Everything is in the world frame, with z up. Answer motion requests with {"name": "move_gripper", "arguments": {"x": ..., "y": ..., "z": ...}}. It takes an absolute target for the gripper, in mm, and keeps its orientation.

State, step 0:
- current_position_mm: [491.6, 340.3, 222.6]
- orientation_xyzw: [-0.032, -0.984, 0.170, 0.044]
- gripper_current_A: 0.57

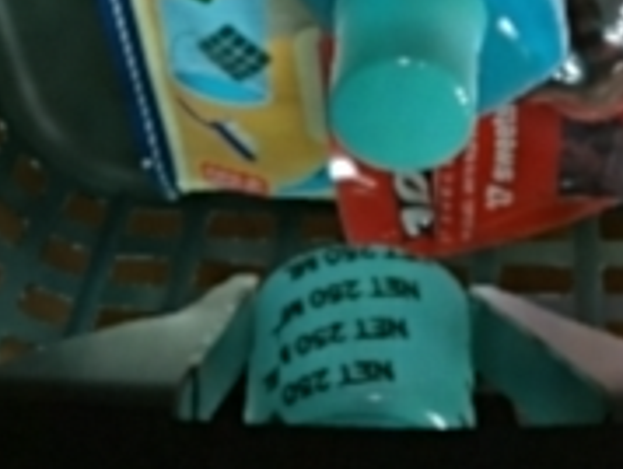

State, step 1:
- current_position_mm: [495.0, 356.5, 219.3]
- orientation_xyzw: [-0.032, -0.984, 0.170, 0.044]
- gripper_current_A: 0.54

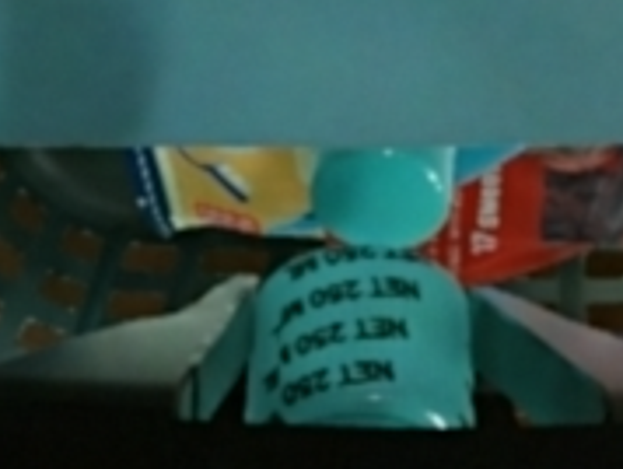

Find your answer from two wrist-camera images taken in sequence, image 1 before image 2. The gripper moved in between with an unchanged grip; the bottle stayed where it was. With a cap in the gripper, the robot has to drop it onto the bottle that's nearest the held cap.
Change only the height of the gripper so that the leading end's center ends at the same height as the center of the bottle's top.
{"name": "move_gripper", "arguments": {"x": 495.0, "y": 356.5, "z": 195.2}}

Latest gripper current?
0.54 A
